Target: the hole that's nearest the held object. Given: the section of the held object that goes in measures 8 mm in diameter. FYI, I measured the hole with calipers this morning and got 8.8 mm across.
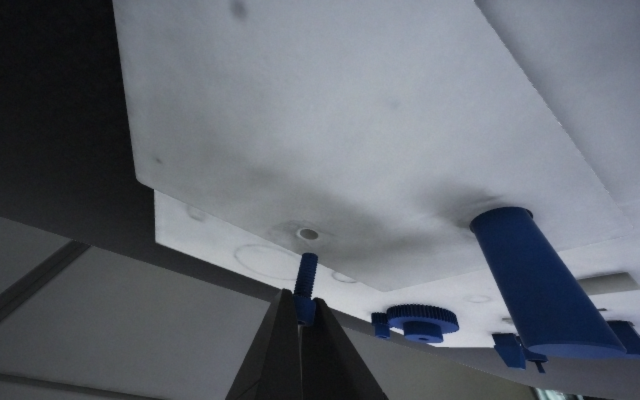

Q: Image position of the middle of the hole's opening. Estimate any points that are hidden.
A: [308, 234]
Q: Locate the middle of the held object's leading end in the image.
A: [310, 256]
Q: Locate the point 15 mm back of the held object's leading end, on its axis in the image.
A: [303, 288]
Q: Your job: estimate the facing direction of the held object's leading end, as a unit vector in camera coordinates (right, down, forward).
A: [0.15, -0.73, 0.67]
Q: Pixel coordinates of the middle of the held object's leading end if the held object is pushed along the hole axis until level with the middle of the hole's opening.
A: [312, 243]
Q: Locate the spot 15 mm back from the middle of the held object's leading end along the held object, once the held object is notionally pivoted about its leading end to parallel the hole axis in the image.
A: [303, 288]
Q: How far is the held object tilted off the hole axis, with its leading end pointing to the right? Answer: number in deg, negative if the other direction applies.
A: 0
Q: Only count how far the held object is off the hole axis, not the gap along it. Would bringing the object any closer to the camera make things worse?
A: No
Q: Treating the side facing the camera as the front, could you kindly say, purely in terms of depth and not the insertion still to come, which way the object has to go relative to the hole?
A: Toward the front
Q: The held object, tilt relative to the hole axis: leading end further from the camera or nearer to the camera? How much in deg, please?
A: 0°
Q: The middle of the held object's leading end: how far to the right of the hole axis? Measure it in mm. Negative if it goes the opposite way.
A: +2.9
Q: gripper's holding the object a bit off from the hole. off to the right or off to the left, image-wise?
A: to the right
